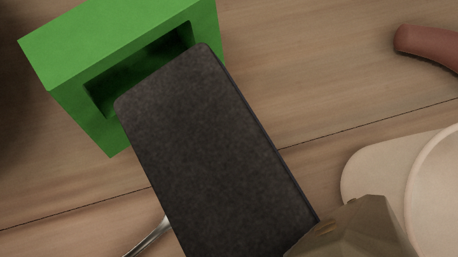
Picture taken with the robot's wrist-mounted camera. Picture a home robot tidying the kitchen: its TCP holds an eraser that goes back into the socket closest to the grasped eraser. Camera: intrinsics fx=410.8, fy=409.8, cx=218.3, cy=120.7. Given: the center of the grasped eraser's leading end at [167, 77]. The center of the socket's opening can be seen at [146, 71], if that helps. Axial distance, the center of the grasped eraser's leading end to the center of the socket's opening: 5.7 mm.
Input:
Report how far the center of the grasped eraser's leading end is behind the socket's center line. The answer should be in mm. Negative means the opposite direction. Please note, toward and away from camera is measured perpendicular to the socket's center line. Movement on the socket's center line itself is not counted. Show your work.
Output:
Leading end at [167, 77], socket at [146, 71]
Gap along the axis ≈ 5.7 mm
Pushed straight in, it lands at [161, 69]
Its miss has a component of 7.4 px away from the viewer
Scale that way ≈ 1.26 px/mm
Offset = 7.4 / 1.26 = 5.9 mm
So: +5.9

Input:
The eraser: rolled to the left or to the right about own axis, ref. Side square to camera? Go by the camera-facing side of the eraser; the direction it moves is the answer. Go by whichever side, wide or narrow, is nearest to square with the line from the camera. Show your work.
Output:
Across its leading end, its midline runs from [126, 105] to [210, 49]
Square to the camera, that would run from [122, 102] to [212, 53]
So it's rolled about 11° to the left
So: left

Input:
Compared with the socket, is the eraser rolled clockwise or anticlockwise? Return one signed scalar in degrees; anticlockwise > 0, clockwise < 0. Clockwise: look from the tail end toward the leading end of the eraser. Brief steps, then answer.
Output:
Across its leading end, its midline runs from [126, 105] to [210, 49]
Matched to the socket, that would run from [121, 100] to [212, 55]
So it's rolled about 16° anticlockwise
So: +16

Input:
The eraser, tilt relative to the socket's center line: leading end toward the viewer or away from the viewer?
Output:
toward

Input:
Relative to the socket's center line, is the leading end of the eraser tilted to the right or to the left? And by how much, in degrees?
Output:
8 deg right

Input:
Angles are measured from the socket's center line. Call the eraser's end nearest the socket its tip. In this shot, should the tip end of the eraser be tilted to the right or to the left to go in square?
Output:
It should be tilted to the left.
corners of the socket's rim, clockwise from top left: [80, 85], [189, 18], [200, 60], [106, 120]
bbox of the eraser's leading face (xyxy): [111, 38, 218, 111]
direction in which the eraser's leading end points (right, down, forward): [-0.48, -0.83, 0.30]
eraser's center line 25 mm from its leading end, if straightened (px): [197, 115]
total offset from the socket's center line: 8.5 mm
